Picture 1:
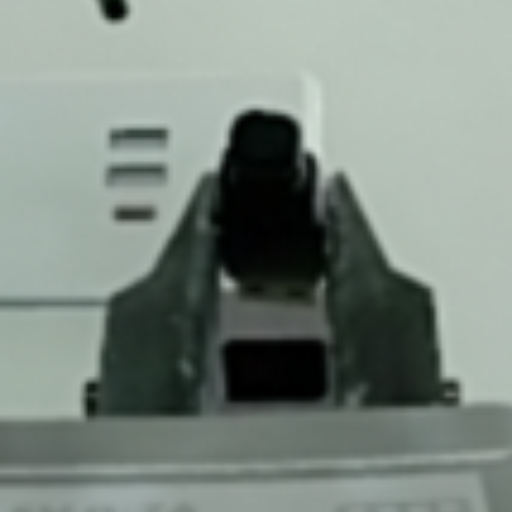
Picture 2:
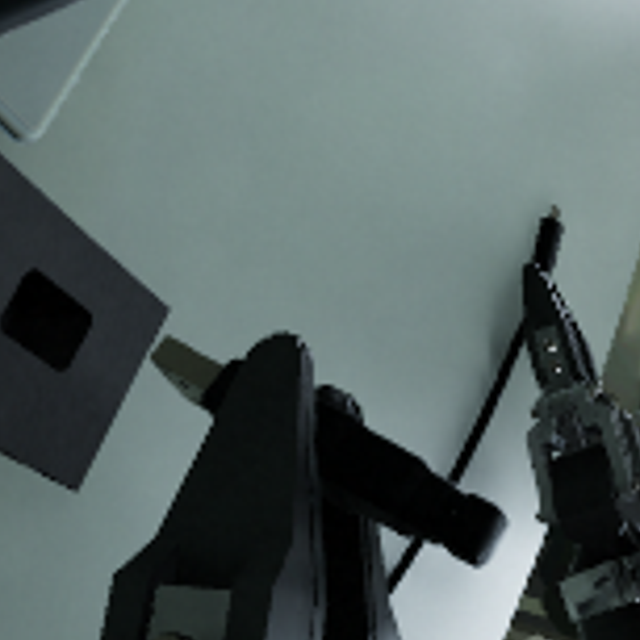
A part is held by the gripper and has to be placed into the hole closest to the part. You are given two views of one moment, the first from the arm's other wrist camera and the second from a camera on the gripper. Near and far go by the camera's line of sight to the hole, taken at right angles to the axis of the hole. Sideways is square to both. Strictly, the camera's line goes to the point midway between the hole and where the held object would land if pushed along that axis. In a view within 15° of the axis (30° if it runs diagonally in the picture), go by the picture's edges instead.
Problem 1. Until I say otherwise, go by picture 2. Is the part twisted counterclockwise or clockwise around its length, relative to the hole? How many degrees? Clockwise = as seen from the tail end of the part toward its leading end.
Clockwise, 7 degrees
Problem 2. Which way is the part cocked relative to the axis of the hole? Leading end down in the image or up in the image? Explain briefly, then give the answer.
Leading end at [175, 367]
50 mm back along its center line: [464, 525]
If it were straight, that would be at [495, 463]
The difference has a component of 67.8 px down in the image
At about 8.48 px/mm, that's 67.8 / 8.48 = 8.0 mm
Its tail end leans asin(8.0 / 50) = 9° that way, so its leading end points up in the image
So: Up
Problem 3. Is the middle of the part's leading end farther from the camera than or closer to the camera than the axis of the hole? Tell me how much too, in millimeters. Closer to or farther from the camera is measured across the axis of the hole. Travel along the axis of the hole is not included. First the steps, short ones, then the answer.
Picture 2: leading end at [175, 367], hole at [47, 322]
Picture 1: leading end at [278, 290], hole at [273, 369]
Let g be the gap along the axis, d the offset away from picture 2's camera, and s the offset downward in picture 2
s ≈ 0.1 mm
In picture 2 it looks 19.5 mm out along the axis: 0.69 g + 0.73 d = 19.5
In picture 1 it looks 1.6 mm across the axis (right is positive): 0.99 d + 0.17 s = 1.6
Solving: g = 26.6 mm, d = 1.6 mm
So: Farther, 1.6 mm
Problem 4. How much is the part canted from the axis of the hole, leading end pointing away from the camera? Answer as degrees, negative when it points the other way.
2
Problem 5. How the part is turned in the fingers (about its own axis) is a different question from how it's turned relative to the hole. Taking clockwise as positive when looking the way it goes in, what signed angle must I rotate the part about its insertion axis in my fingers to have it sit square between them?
-8°
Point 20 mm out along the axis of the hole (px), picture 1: [269, 312]
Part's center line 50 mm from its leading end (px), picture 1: [266, 148]
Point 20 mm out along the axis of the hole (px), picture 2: [135, 352]
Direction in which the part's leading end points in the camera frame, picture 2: [-0.72, -0.24, 0.65]
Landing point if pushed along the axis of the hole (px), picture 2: [54, 325]
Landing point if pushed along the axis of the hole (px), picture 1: [283, 368]
